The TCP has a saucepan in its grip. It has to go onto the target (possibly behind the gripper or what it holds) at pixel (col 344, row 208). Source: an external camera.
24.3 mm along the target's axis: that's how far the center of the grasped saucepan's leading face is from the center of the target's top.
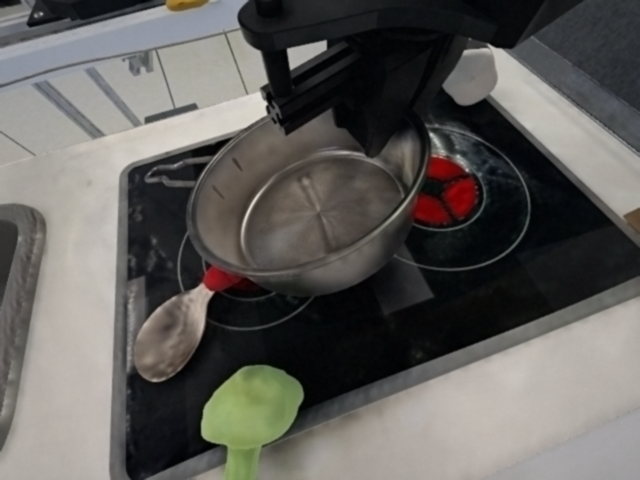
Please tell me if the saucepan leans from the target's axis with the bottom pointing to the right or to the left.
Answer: right
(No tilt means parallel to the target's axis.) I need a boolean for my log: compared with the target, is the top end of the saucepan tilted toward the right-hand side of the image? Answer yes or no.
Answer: no
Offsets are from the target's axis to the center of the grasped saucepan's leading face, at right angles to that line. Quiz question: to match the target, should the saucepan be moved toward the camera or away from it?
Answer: Away from it
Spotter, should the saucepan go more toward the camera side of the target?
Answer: No
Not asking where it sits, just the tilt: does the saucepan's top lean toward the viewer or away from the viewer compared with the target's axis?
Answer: away
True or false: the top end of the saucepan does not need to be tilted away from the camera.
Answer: True
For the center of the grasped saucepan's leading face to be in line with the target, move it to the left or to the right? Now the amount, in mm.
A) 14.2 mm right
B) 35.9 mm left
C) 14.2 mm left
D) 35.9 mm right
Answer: A
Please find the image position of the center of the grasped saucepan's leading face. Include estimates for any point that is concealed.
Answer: (319, 212)
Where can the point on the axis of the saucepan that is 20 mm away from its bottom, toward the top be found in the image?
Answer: (305, 183)
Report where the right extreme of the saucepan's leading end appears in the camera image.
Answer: (410, 194)
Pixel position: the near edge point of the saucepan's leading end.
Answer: (315, 296)
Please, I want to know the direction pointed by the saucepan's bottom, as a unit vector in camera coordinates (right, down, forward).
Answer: [0.30, 0.54, 0.79]
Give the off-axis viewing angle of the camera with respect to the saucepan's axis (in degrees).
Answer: 44°
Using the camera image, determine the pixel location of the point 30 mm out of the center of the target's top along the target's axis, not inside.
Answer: (345, 175)
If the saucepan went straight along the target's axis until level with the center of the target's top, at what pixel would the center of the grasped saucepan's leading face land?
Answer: (322, 234)
